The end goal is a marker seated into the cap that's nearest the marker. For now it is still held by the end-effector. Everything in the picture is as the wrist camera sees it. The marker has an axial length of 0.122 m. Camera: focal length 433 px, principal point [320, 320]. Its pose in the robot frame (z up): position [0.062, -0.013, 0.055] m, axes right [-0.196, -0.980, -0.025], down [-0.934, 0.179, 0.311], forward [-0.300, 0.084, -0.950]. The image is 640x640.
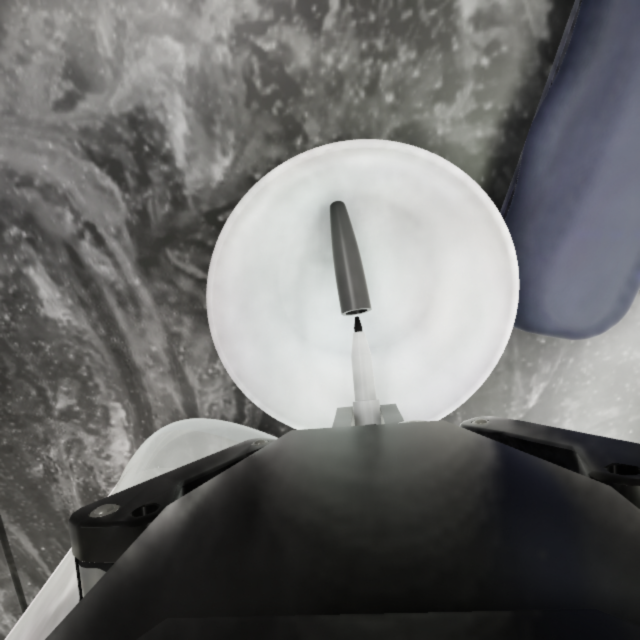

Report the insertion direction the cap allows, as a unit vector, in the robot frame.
[0.89, 0.00, -0.46]
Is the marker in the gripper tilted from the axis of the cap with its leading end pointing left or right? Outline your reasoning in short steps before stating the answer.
Leading end at [356, 315]
30 mm back along its center line: [364, 388]
If it were straight, that would be at [369, 387]
The difference has a component of 5.3 px left
At about 2.47 px/mm, that's 5.3 / 2.47 = 2.1 mm
Its tail end leans asin(2.1 / 30) = 4° that way, so its leading end points right
So: right
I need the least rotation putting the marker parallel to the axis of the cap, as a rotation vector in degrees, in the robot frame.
[2, -1, 4]
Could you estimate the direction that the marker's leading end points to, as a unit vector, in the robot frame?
[0.88, -0.07, -0.48]
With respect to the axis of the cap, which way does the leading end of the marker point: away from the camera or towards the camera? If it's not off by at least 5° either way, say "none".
none
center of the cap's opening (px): [356, 312]
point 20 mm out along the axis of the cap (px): [365, 359]
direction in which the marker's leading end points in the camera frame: [-0.09, -0.98, 0.18]
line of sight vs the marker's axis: 79°
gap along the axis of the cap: 1.7 mm
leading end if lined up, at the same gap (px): [357, 315]
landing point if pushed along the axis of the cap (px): [356, 312]
